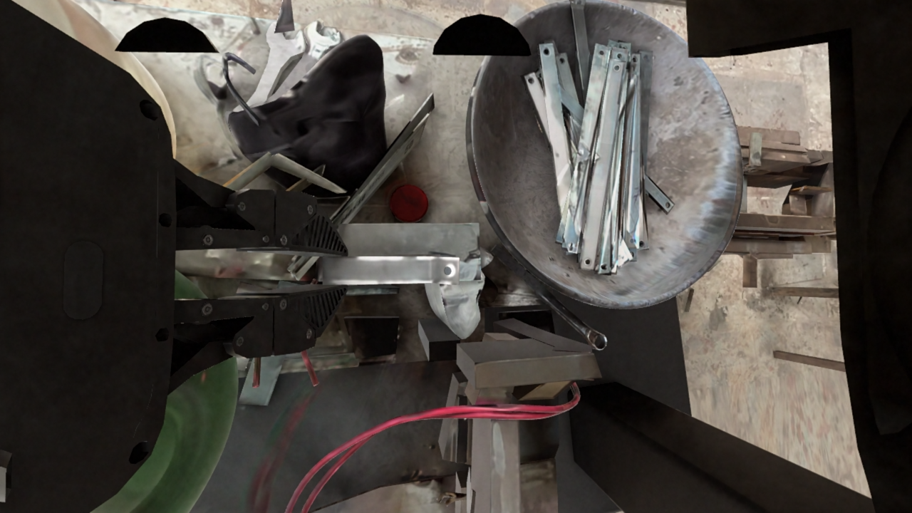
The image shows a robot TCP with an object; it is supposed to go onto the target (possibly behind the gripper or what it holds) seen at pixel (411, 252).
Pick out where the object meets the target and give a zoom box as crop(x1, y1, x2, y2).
crop(200, 90, 560, 450)
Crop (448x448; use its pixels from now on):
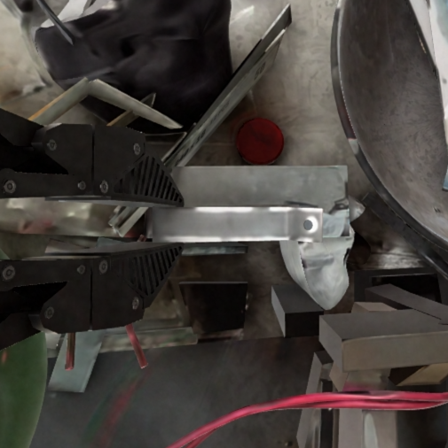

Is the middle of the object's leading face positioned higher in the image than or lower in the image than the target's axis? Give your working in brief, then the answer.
Leading end at (232, 218), target at (262, 202)
Gap along the axis ≈ 10.8 mm
Pushed straight on, it lands at (232, 218)
Its miss has a component of 16.7 px toward the bottom of the picture
Scale that way ≈ 1.4 px/mm
Offset = 16.7 / 1.4 = 11.9 mm
Answer: lower

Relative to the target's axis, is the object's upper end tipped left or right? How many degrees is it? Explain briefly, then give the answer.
Leading end at (232, 218)
50 mm back along its center line: (244, 223)
If it were straight, that would be at (228, 212)
The difference has a component of 16.4 px right
At about 1.86 px/mm, that's 16.4 / 1.86 = 8.8 mm
Its upper end leans asin(8.8 / 50) = 10° that way, so its leading end points left
Answer: right, 10°

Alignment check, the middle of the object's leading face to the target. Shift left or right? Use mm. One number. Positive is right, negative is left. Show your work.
Leading end at (232, 218), target at (262, 202)
Gap along the axis ≈ 10.8 mm
Pushed straight on, it lands at (232, 218)
Its miss has a component of 29.3 px left
Scale that way ≈ 1.43 px/mm
Offset = 29.3 / 1.43 = 20.5 mm
Answer: +20.5

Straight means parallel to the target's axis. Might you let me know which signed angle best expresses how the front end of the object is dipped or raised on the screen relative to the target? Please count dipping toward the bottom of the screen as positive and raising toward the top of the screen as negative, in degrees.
-7°

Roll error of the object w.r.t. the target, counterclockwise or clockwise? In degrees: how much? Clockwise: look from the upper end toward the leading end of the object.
clockwise, 1°

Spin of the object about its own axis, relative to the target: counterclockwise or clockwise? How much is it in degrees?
clockwise, 1°

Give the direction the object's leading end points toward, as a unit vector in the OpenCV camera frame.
[-0.35, -0.04, 0.94]

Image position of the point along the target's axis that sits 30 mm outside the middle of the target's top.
(264, 198)

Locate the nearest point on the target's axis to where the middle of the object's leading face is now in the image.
(263, 201)
